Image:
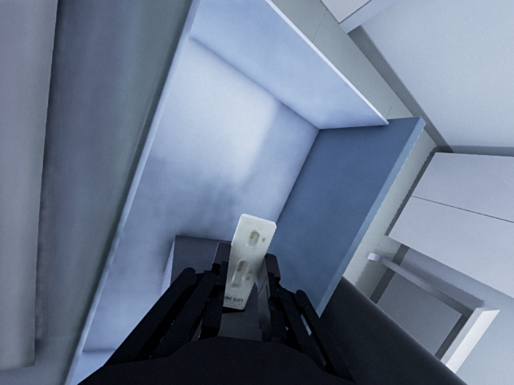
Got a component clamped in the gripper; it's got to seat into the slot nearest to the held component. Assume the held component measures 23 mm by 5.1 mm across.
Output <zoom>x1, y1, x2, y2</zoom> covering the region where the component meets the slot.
<zoom>110, 210, 280, 380</zoom>
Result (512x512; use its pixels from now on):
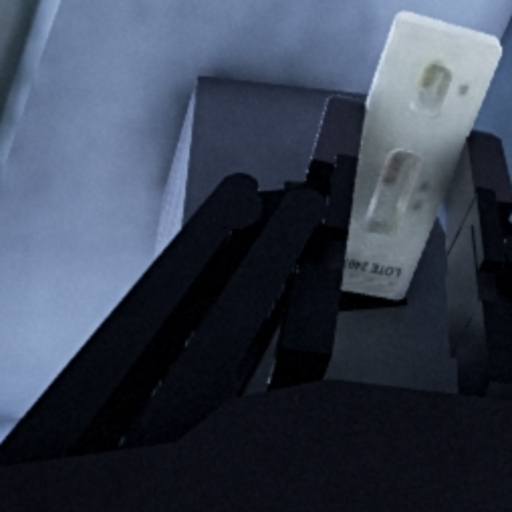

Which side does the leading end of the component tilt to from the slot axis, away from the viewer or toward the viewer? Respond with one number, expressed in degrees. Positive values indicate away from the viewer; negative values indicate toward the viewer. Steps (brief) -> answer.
If it were straight, the component would be seen about 46° from end-on
It's seen about 43° from end-on
Its back end leans 46 - 43 = 3° toward the viewer, so its leading end points away from the viewer
Final answer: 3

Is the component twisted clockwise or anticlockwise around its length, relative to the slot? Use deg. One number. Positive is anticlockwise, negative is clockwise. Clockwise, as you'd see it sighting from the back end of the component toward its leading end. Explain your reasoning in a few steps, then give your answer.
Across its leading end, its midline runs from (308,275) to (402,292)
Matched to the slot, that would run from (307,288) to (400,280)
So it's rolled about 17° clockwise
Final answer: -17

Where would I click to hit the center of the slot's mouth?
(354,294)

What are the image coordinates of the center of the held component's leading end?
(356,284)

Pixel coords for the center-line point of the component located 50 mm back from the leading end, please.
(423,103)

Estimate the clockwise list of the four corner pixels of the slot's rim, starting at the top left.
(297,283), (398,276), (408,305), (301,315)

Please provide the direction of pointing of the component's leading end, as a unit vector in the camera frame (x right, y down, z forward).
[-0.32, 0.92, 0.22]

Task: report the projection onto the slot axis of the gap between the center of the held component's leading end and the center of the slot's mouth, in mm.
2.8 mm

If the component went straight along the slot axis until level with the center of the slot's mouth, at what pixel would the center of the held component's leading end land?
(352,293)

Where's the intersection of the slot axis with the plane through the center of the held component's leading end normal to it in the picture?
(357,284)
